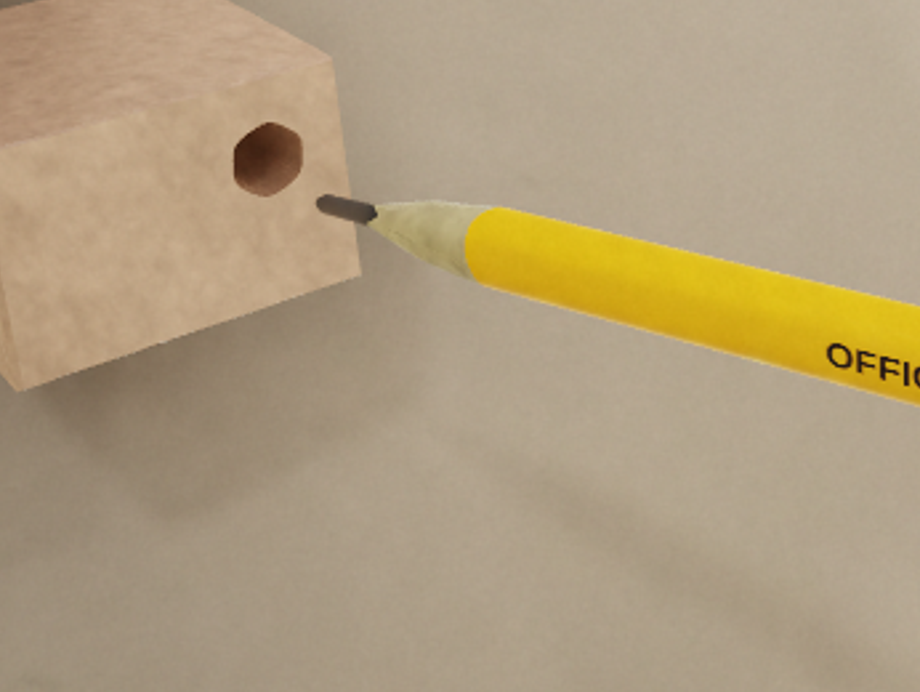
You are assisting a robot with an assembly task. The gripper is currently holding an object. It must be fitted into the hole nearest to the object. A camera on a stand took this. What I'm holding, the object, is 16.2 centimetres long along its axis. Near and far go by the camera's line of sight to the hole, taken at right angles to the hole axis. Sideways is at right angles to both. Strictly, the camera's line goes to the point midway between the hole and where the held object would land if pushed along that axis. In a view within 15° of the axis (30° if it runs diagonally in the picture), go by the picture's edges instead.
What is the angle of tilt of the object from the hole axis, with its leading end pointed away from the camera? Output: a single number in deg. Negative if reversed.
-4
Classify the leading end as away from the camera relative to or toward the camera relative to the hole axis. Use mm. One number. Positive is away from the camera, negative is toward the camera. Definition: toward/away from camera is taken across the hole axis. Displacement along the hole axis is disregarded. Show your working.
Leading end at (318, 202), hole at (268, 159)
Gap along the axis ≈ 18.4 mm
Pushed straight in, it lands at (238, 148)
Its miss has a component of 31.1 px toward the camera
Scale that way ≈ 8.46 px/mm
Offset = 31.1 / 8.46 = 3.7 mm
Answer: -3.7
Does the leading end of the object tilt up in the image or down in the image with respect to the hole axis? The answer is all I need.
Down
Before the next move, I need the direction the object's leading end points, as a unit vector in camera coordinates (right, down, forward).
[-0.75, -0.13, 0.65]
